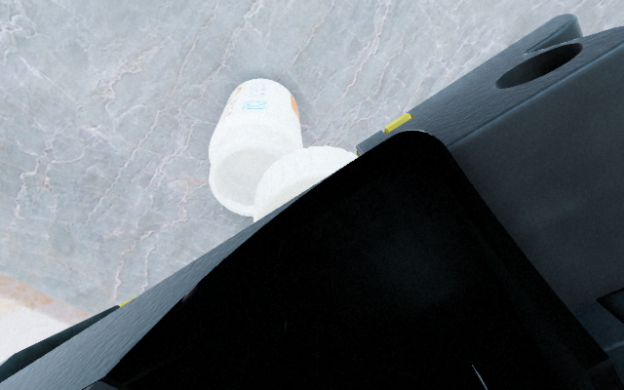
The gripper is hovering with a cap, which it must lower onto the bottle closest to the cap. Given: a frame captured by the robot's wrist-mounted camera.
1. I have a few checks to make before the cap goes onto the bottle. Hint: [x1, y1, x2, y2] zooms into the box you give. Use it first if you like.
[120, 60, 450, 390]
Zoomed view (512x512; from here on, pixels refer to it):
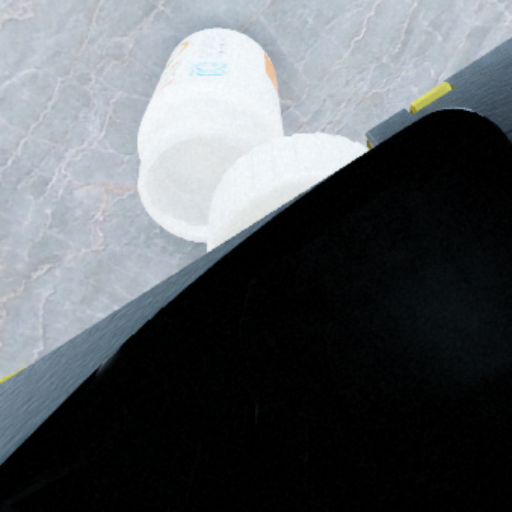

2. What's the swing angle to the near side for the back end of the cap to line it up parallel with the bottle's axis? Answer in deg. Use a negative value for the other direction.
0

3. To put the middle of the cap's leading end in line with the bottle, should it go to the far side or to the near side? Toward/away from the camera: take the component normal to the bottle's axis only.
Far side

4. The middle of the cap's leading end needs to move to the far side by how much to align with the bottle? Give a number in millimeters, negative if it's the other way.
8.0

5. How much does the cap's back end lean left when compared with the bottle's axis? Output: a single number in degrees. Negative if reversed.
-1

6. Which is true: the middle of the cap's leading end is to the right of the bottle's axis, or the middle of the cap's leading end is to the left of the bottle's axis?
Right

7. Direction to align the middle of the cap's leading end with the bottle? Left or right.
Left
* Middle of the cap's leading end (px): (306, 218)
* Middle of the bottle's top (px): (207, 191)
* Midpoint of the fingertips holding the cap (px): (320, 239)
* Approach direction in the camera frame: [-0.09, -0.58, 0.81]
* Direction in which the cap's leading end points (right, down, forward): [-0.10, -0.58, 0.81]
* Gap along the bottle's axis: 23.5 mm
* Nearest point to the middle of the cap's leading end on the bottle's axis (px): (200, 249)
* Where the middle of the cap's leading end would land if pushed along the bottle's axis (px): (296, 164)
